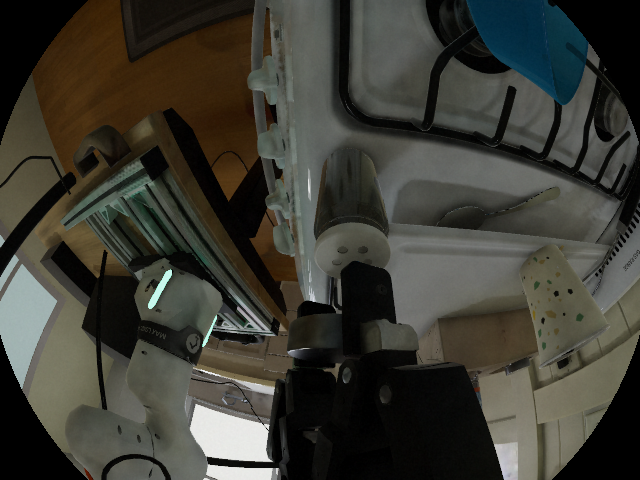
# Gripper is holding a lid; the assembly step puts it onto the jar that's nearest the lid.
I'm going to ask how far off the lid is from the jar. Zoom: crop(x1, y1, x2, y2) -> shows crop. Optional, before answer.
crop(250, 170, 450, 370)
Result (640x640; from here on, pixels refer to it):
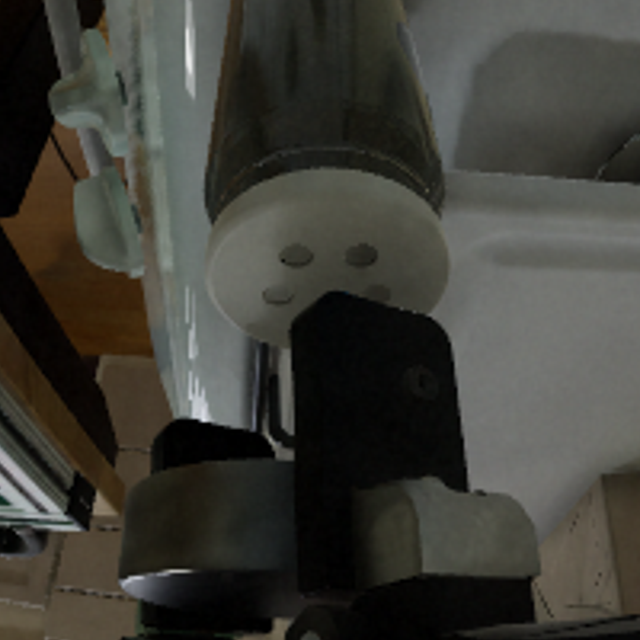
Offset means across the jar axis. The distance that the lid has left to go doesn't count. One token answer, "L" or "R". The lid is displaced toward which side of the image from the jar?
L
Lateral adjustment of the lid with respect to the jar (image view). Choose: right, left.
Right
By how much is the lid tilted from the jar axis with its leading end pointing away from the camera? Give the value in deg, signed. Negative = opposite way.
-7
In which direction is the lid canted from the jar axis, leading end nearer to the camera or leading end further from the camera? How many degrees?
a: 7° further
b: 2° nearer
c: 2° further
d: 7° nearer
d
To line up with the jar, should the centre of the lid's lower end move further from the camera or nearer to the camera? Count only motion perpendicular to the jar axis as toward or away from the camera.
Nearer
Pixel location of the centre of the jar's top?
(327, 285)
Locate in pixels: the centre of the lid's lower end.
(277, 507)
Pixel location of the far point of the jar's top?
(324, 357)
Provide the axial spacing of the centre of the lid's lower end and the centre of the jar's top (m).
0.0321
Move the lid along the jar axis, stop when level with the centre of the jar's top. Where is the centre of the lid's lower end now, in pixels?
(284, 333)
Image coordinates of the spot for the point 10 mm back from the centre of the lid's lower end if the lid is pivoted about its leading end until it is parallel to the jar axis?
(274, 571)
